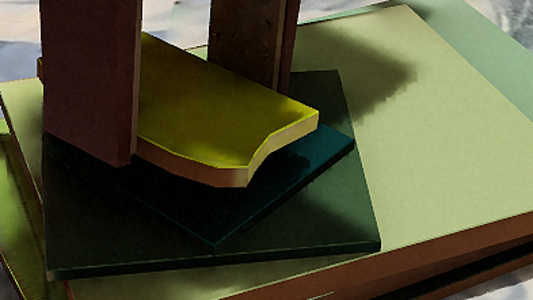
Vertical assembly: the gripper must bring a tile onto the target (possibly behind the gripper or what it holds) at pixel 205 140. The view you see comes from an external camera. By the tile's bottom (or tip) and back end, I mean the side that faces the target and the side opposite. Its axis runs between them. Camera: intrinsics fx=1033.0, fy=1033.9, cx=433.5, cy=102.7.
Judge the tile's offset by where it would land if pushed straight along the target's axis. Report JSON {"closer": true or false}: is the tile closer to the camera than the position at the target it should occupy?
{"closer": true}

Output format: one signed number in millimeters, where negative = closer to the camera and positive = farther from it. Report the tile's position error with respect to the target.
-4.4

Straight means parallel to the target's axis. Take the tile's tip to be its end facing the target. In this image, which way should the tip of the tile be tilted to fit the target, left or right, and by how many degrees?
Right, 7 degrees

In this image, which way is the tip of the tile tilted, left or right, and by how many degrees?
Left, 7 degrees

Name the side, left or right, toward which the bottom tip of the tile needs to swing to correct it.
right

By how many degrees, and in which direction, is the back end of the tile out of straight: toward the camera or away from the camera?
12°, away from the camera

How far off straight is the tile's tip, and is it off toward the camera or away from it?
12°, toward the camera

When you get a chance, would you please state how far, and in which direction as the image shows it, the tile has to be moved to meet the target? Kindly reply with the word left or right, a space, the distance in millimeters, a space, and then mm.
right 7.1 mm
